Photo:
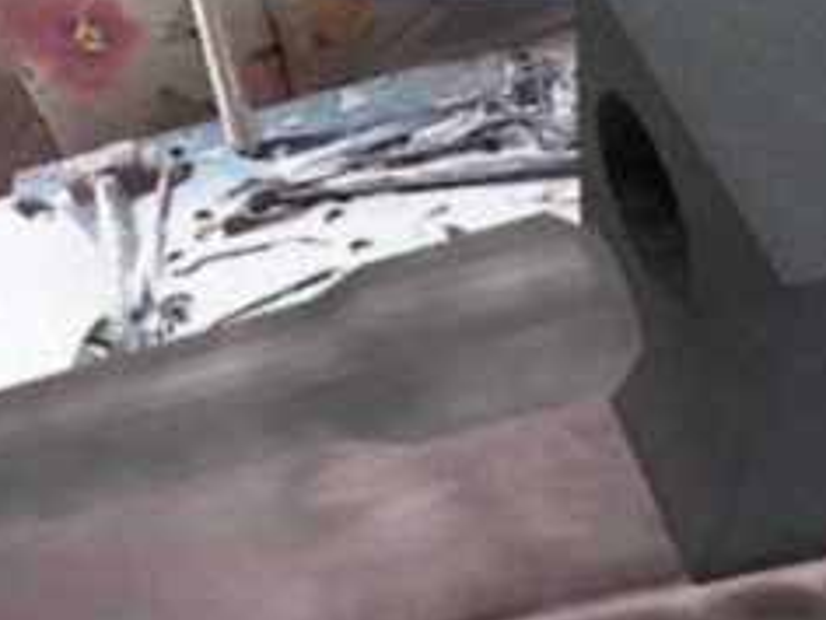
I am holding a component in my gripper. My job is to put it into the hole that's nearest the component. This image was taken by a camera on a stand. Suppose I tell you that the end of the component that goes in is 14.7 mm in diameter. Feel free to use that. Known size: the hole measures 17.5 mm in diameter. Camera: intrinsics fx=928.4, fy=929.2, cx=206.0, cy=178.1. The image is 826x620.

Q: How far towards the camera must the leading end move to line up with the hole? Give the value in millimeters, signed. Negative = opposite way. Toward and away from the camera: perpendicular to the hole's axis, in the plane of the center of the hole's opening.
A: -1
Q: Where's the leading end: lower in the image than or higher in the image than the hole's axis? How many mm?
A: lower, 7 mm
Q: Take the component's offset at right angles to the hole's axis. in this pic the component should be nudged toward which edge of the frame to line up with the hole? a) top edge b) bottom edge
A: a
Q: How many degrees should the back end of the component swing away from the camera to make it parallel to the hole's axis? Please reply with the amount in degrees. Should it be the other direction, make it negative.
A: 0
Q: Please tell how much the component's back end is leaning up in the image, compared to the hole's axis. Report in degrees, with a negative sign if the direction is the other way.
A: 0
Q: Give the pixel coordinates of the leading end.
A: (614, 291)
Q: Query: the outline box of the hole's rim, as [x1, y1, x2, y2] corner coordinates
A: [596, 90, 691, 303]
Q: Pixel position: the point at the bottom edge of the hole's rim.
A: (681, 305)
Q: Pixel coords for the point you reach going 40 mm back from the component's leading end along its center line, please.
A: (138, 423)
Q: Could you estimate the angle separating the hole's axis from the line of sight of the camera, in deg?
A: 76 degrees
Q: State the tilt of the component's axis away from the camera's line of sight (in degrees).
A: 79 degrees
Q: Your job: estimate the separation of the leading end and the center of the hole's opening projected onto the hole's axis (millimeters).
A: 4 mm
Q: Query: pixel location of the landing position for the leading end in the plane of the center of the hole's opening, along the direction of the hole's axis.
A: (672, 275)
